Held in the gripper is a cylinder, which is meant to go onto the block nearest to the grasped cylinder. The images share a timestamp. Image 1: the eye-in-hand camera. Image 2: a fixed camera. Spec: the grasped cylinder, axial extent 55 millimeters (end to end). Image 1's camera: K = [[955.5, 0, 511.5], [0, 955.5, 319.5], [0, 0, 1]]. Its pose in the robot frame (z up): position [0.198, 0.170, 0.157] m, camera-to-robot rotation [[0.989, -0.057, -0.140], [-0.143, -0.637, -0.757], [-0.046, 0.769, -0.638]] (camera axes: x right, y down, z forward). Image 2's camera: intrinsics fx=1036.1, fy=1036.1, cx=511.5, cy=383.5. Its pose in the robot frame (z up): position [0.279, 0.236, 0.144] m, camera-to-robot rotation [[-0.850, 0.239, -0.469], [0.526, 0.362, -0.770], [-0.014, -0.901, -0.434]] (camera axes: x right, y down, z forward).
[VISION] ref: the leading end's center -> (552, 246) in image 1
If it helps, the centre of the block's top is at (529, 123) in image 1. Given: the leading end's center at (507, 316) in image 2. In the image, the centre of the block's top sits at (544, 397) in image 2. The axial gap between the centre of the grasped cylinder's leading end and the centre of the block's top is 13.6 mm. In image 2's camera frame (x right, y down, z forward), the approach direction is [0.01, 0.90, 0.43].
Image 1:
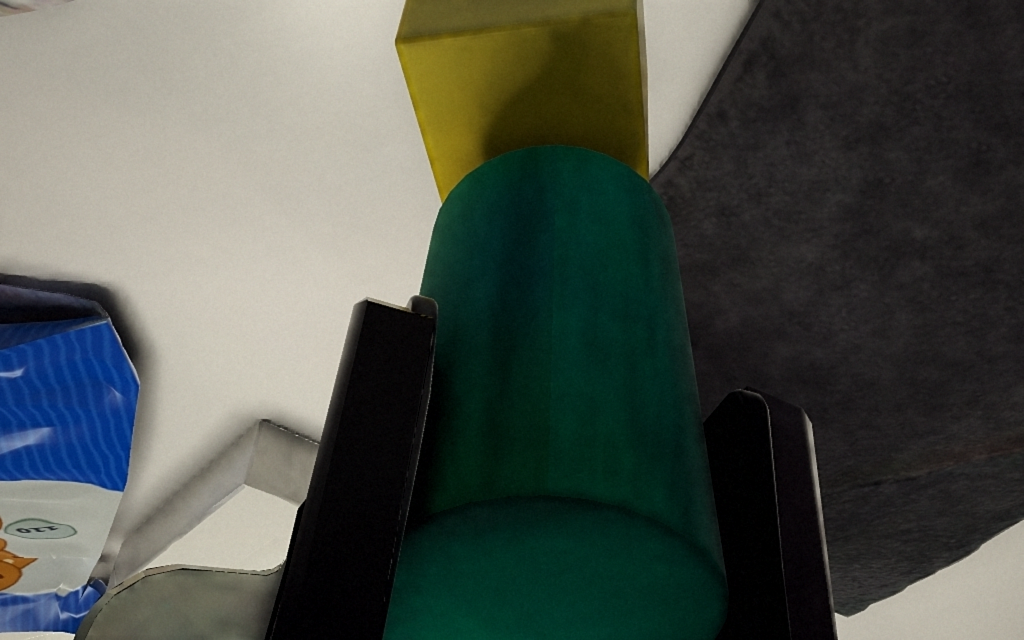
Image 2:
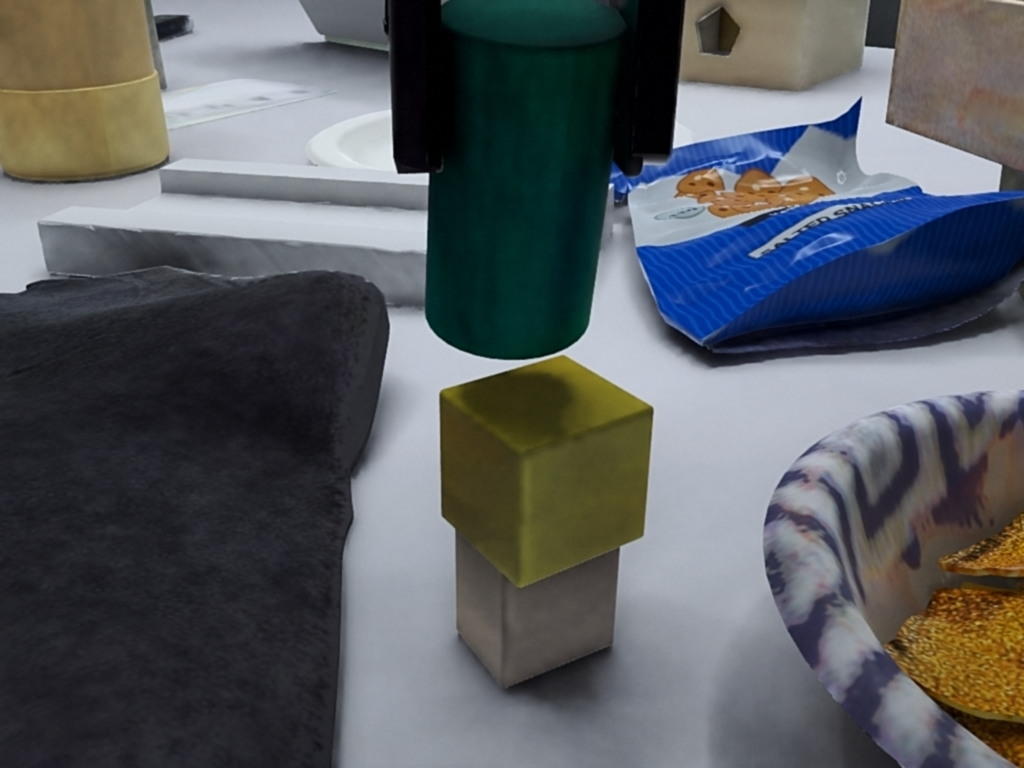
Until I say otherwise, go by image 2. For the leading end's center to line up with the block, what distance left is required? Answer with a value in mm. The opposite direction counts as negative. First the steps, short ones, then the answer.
Leading end at (507, 316), block at (544, 397)
Gap along the axis ≈ 13.6 mm
Pushed straight on, it lands at (508, 382)
Its miss has a component of 36.1 px left
Scale that way ≈ 5.3 px/mm
Offset = 36.1 / 5.3 = 6.8 mm
Final answer: -6.8
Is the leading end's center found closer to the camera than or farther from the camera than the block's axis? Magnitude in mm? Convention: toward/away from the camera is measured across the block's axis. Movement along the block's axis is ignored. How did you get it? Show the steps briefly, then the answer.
Image 2: leading end at (507, 316), block at (544, 397)
Image 1: leading end at (552, 246), block at (529, 123)
Let g be the gap along the axis, d the offset away from image 2's camera, and s the offset to the right in image 2
s ≈ -6.8 mm
In image 2 it looks 15.1 mm out along the axis: 0.9 g + 0.45 d + 0.01 s = 15.1
In image 1 it looks 15.3 mm out along the axis: 0.63 g + 0.72 d - 0.3 s = 15.3
Solving: g = 13.6 mm, d = 6.5 mm
Final answer: Farther, 6.5 mm
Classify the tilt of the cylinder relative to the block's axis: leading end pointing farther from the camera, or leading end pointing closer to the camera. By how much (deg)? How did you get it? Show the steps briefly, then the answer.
If it were straight, the cylinder would be seen about 68° from end-on
It's seen about 58° from end-on
Its tail end leans 68 - 58 = 10° closer to the camera, so its leading end points farther from the camera
Final answer: Farther, 10°
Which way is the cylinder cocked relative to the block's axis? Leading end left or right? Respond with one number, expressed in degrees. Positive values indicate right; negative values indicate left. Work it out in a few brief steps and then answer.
Leading end at (507, 316)
50 mm back along its center line: (525, 47)
If it were straight, that would be at (502, 34)
The difference has a component of 22.9 px right
At about 6.19 px/mm, that's 22.9 / 6.19 = 3.7 mm
Its tail end leans asin(3.7 / 50) = 4° that way, so its leading end points left
Final answer: -4
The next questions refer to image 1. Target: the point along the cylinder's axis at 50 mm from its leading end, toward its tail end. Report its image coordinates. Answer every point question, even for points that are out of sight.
(546, 574)
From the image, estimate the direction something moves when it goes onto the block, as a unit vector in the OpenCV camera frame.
[0.05, -0.77, 0.64]
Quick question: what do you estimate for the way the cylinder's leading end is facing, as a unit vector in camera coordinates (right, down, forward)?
[0.04, -0.63, 0.77]
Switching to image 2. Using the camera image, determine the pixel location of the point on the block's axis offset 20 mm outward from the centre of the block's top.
(544, 296)
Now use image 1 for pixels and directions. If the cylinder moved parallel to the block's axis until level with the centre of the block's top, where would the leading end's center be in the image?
(554, 175)
